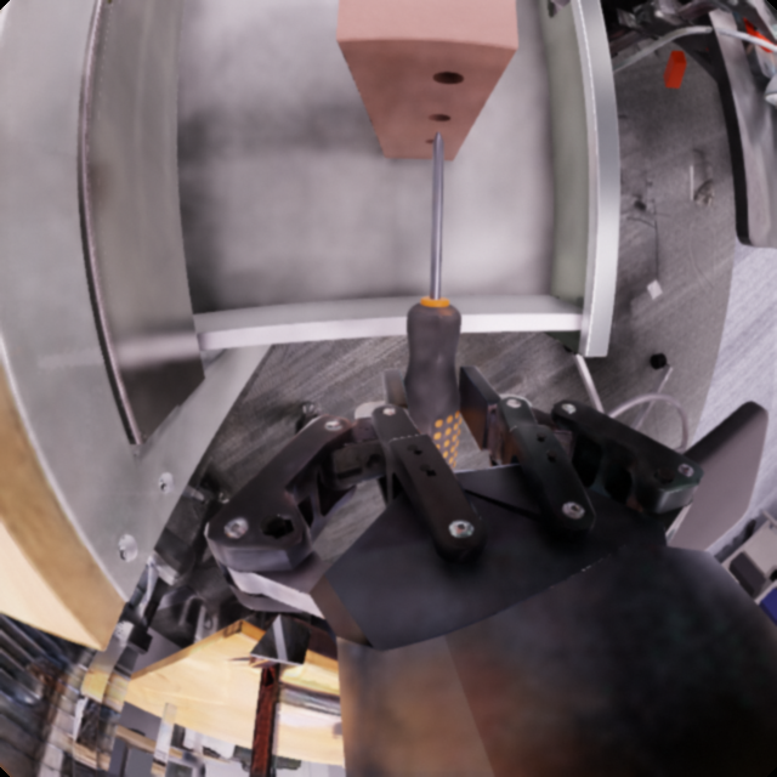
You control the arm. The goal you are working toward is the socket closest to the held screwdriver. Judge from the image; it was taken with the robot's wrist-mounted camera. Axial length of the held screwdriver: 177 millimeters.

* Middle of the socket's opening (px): (439, 117)
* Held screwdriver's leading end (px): (438, 132)
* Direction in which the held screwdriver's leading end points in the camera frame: [0.01, -0.91, -0.41]
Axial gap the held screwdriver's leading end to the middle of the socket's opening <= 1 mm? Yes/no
No
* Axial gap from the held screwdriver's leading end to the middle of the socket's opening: 8 mm
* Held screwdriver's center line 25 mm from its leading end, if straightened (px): (436, 191)
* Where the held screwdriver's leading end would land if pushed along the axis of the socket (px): (438, 115)
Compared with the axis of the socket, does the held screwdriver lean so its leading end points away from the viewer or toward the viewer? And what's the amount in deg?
1 degree toward
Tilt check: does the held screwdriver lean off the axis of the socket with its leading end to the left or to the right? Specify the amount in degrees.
1 degree left
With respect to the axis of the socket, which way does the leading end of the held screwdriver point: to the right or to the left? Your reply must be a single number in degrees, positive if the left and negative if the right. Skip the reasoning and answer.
1
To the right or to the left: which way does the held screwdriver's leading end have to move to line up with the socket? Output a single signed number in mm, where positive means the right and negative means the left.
0
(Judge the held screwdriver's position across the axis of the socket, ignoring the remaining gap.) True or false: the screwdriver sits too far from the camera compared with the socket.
False
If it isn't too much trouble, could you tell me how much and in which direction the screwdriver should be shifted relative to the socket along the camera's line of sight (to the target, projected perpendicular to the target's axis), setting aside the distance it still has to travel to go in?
3 mm away from the camera
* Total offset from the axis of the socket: 3 mm
